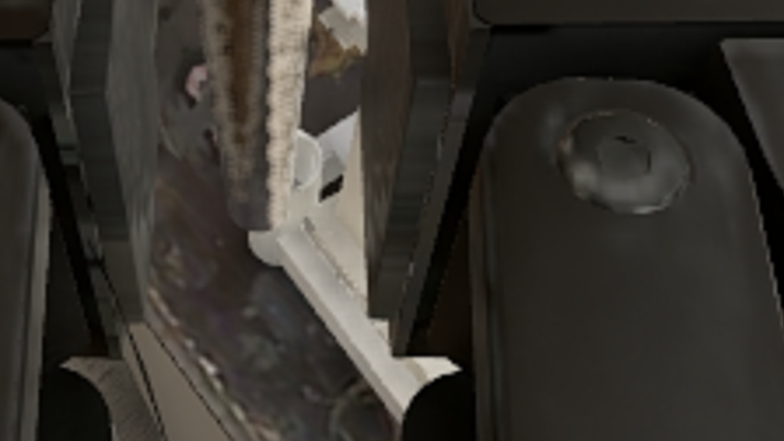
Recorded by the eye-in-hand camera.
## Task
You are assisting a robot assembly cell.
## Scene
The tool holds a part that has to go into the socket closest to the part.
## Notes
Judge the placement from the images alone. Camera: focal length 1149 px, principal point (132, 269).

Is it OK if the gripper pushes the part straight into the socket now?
Not yet. Swing the part's upper end 11.5° farther from the camera, pivoting on its lower end. Shift the part 6.3 mm right and 17.4 mm farther from the camera. Then slide it straight in.
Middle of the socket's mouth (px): (283, 160)
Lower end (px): (258, 201)
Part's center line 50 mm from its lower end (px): (257, 150)
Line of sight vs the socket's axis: 25.4°
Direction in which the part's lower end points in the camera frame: [0.11, 0.15, 0.98]
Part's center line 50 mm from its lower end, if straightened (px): (256, 105)
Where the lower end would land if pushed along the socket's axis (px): (259, 222)
